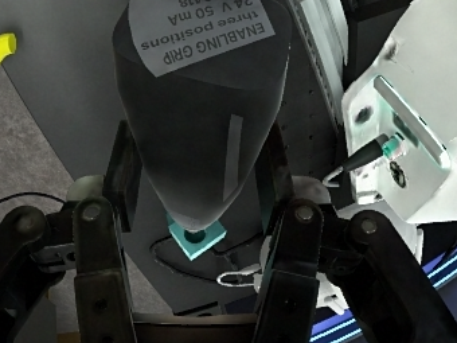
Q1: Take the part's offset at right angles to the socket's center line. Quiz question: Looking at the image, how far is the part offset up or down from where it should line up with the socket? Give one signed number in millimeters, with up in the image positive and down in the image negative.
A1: +2.7 mm
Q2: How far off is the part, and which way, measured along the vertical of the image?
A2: 2.7 mm toward the top
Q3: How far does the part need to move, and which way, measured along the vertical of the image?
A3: 2.7 mm toward the bottom
